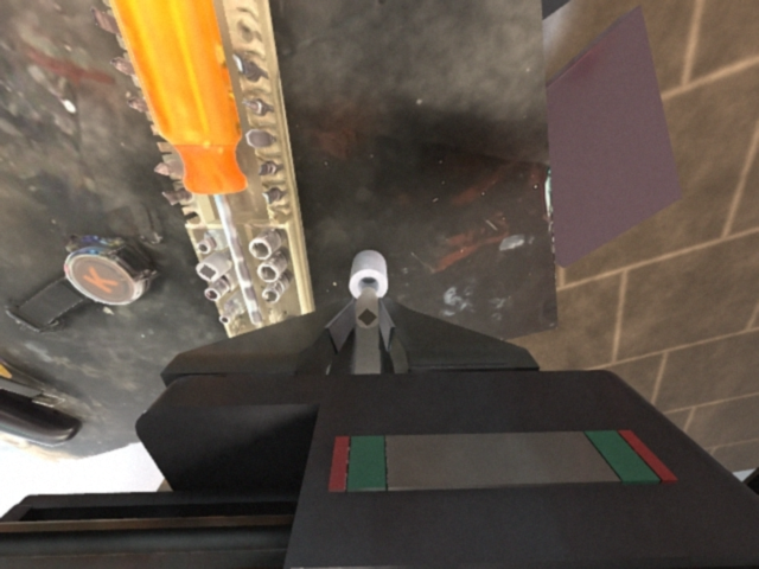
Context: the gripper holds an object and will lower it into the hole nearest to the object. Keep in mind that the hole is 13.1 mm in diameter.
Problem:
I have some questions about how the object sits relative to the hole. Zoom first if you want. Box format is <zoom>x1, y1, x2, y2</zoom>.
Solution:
<zoom>310, 230, 430, 350</zoom>
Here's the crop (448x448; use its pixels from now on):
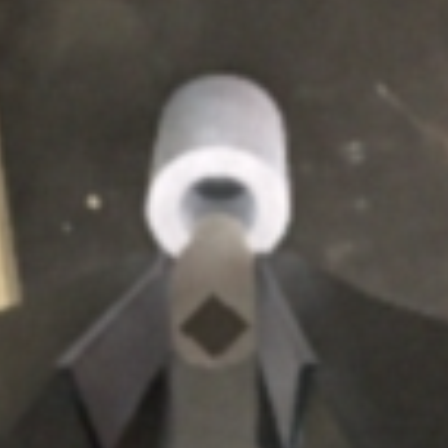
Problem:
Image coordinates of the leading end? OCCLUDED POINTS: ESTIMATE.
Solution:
(218, 238)
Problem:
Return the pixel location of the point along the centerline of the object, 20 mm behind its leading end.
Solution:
(215, 306)
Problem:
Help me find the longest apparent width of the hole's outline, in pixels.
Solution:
80 px
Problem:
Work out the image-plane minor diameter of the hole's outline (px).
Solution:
69 px
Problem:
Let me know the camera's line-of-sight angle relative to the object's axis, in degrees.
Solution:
25°
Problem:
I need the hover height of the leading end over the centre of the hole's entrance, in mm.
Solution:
18.1 mm
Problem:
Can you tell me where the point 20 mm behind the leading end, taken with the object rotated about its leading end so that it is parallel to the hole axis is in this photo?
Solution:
(215, 323)
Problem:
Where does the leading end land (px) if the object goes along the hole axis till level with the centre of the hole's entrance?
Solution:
(220, 178)
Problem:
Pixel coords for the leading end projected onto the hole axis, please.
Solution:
(215, 273)
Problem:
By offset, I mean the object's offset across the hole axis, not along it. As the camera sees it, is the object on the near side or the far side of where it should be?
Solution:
the near side
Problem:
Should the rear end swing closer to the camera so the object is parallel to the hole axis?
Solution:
No
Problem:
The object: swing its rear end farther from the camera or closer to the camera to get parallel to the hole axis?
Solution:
Farther
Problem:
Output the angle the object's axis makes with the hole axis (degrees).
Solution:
7°
